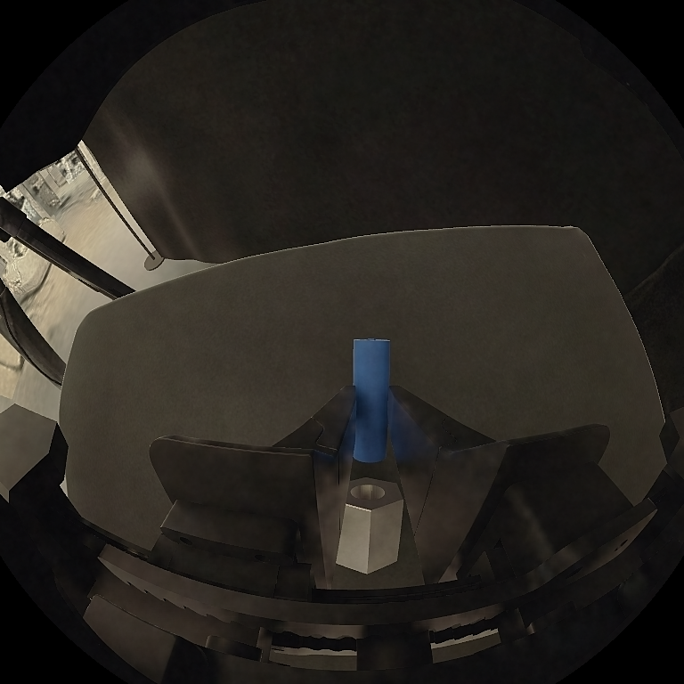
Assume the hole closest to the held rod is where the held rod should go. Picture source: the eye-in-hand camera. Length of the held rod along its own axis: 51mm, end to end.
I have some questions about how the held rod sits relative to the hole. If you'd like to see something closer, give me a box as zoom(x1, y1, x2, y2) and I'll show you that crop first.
zoom(300, 310, 550, 560)
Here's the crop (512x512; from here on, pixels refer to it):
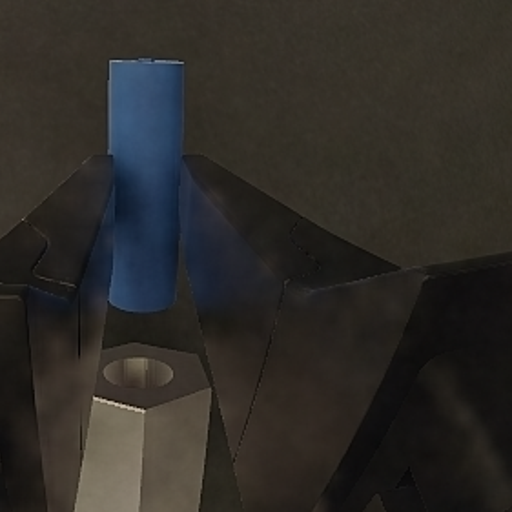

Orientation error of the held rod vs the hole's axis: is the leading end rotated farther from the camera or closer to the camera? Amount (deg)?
6.2° farther

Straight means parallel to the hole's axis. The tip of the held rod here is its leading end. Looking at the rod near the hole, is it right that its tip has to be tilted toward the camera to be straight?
Yes

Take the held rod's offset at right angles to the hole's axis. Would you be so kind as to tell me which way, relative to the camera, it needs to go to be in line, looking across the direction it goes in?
Away from the camera
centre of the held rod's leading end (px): (141, 301)
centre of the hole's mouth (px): (138, 372)
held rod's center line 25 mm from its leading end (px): (145, 189)
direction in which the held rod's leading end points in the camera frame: [0.00, 1.00, 0.05]
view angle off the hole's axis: 62.4°
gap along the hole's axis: 22 mm
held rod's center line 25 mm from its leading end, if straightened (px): (144, 186)
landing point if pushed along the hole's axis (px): (138, 390)
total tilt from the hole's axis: 6.2°
